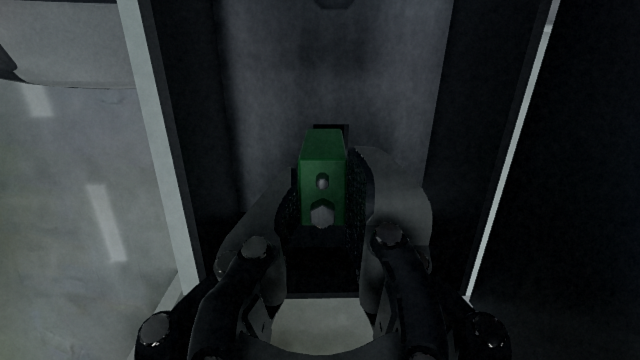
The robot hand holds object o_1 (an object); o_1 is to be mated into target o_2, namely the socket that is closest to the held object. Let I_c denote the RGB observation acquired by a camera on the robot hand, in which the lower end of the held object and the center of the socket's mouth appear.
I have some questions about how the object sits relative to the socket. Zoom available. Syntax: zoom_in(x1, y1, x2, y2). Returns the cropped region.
zoom_in(230, 70, 380, 220)
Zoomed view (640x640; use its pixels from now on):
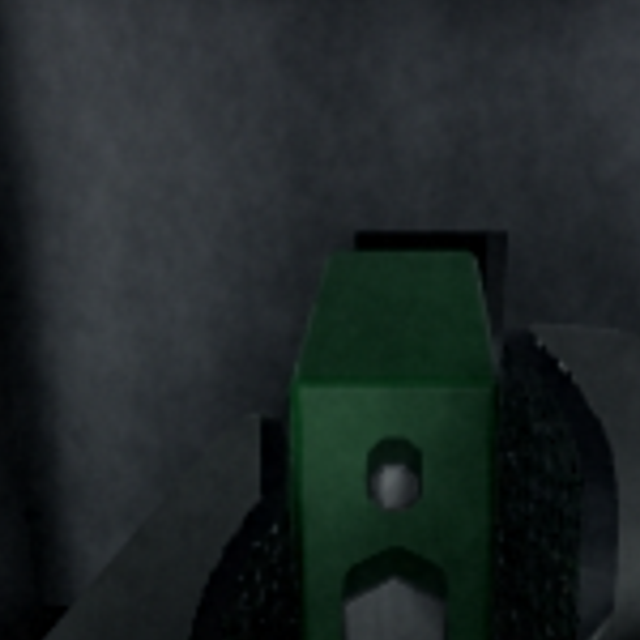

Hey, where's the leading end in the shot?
(401, 362)

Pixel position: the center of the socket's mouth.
(428, 342)

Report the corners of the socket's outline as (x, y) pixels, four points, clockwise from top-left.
(353, 230), (508, 230), (497, 445), (354, 446)

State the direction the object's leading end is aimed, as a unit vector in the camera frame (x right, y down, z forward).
[0.02, -0.40, 0.92]

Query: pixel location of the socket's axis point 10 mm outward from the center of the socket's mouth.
(433, 366)

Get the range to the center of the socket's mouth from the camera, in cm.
17.7 cm

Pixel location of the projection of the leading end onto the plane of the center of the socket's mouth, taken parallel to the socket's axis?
(397, 325)

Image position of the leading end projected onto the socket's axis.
(435, 380)

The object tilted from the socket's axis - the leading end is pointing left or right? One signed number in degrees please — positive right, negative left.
3

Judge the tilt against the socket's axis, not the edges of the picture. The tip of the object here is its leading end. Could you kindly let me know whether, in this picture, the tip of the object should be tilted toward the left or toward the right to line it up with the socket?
The tip should be tilted toward the left.

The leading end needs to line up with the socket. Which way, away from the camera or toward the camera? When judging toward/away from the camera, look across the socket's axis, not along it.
Away

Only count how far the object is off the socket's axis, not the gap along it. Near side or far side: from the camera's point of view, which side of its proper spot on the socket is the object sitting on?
Near side

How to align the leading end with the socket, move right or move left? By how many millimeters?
Right, 4 mm
